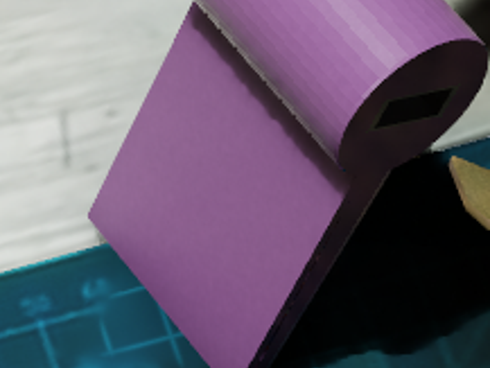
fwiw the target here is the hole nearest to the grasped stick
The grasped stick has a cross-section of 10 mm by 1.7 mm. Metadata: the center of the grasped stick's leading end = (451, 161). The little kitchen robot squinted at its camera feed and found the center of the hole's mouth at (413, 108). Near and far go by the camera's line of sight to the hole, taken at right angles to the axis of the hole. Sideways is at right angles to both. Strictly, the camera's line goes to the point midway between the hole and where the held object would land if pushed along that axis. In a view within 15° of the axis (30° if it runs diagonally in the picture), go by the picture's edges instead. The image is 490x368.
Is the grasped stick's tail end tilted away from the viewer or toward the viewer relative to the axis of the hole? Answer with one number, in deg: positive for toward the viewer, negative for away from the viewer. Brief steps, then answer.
If it were straight, the grasped stick would be seen about 65° from end-on
It's seen about 62° from end-on
Its tail end leans 65 - 62 = 3° toward the viewer, so its leading end points away from the viewer
Answer: 3

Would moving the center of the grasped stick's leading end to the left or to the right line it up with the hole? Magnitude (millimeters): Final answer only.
Right, 1.1 mm

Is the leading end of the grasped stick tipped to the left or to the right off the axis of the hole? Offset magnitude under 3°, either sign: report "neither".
Left

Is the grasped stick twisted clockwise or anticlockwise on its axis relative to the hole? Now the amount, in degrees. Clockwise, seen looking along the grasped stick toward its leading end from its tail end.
Anticlockwise, 11°

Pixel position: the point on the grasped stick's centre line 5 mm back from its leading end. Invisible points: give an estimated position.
(473, 180)

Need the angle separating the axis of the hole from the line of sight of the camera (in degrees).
64°

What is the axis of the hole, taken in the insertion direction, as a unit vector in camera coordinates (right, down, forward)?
[-0.54, -0.69, 0.48]

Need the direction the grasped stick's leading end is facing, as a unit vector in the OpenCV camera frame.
[-0.59, -0.59, 0.54]

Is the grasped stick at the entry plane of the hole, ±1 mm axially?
No

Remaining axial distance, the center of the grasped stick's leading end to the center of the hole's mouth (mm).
10.0 mm

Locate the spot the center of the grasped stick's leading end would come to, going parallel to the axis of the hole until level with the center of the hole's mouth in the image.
(412, 116)
